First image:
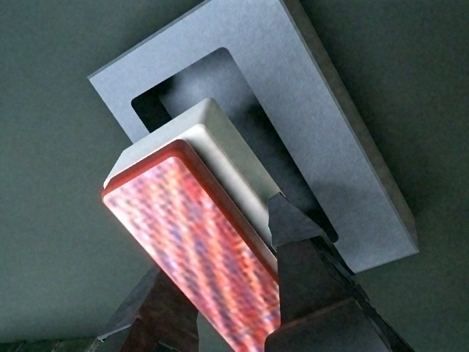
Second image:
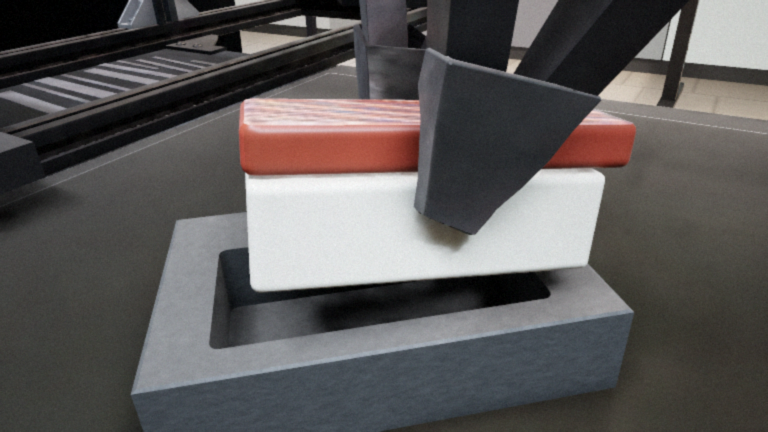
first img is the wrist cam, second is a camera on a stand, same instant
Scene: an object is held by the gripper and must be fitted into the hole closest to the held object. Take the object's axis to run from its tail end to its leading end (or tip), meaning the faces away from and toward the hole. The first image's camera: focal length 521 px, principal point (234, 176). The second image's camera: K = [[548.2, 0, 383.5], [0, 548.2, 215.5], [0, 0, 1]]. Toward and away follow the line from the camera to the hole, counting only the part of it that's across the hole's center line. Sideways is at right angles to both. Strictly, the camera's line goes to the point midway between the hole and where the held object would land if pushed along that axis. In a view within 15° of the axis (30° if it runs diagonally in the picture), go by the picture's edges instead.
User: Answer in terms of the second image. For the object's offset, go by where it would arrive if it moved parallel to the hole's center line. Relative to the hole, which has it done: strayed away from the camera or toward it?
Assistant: toward
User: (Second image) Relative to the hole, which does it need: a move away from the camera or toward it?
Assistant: away
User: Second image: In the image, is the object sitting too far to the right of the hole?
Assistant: Yes
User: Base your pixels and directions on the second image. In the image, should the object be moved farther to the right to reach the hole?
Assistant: No
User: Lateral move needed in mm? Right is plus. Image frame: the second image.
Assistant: -8 mm
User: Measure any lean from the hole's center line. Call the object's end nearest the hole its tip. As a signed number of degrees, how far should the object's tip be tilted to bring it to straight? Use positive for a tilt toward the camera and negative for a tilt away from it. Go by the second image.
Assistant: -7°
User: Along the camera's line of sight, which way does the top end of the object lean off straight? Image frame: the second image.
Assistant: Away from the camera
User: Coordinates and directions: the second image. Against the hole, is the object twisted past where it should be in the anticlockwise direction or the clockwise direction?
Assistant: anticlockwise
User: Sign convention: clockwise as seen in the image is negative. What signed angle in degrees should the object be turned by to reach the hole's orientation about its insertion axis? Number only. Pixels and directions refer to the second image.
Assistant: -2
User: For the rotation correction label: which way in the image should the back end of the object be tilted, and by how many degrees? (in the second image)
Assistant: Left, 4°
